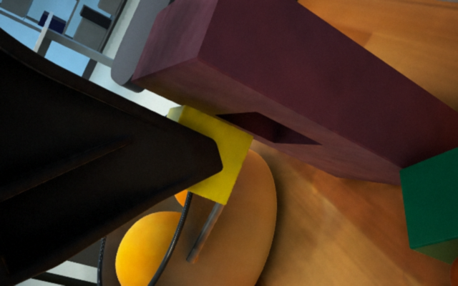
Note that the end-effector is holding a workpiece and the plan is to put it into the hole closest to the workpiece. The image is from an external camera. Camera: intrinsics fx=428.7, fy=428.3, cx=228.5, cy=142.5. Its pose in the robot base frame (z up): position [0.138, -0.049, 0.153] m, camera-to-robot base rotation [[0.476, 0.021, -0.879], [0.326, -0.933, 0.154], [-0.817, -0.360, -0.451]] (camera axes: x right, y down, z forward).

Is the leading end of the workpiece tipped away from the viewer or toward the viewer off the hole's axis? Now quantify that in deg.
Toward, 4 degrees

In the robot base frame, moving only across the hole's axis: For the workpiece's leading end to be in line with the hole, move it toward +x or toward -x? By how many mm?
+x, 13.3 mm

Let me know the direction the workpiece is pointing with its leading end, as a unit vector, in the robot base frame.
[0.09, 1.00, -0.02]

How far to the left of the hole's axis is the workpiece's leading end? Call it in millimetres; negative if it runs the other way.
22.2

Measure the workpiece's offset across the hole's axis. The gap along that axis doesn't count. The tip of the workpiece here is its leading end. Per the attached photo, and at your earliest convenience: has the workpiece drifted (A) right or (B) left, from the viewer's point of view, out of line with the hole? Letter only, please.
B

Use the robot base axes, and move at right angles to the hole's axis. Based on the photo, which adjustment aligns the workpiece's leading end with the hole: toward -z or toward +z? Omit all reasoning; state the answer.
-z

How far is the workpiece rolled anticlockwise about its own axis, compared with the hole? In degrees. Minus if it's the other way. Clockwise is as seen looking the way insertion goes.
9

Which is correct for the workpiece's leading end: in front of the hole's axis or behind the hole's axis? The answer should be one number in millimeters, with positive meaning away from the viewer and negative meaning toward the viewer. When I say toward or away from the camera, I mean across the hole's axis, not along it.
3.4

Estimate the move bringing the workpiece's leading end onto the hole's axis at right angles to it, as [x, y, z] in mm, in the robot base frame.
[13.3, 0.0, -18.2]

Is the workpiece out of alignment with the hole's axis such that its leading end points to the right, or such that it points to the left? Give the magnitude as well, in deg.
Right, 3 degrees

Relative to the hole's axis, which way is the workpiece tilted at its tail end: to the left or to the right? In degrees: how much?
Left, 3 degrees

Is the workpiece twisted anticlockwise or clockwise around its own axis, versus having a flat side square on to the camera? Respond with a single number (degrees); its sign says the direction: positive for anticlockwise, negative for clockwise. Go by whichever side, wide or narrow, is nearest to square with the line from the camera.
-15

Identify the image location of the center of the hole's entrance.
x=266, y=129

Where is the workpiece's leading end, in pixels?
x=210, y=121

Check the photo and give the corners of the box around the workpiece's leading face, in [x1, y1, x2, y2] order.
[170, 104, 254, 136]

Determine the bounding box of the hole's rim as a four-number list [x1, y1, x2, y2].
[213, 111, 323, 145]

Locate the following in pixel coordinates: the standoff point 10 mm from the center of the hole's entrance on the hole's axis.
x=258, y=153

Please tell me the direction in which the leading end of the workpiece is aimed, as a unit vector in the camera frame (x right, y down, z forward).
[0.38, -0.92, 0.09]

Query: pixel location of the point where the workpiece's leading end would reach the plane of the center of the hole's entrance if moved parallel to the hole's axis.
x=213, y=112

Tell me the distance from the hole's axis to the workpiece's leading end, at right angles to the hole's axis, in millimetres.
22.5 mm
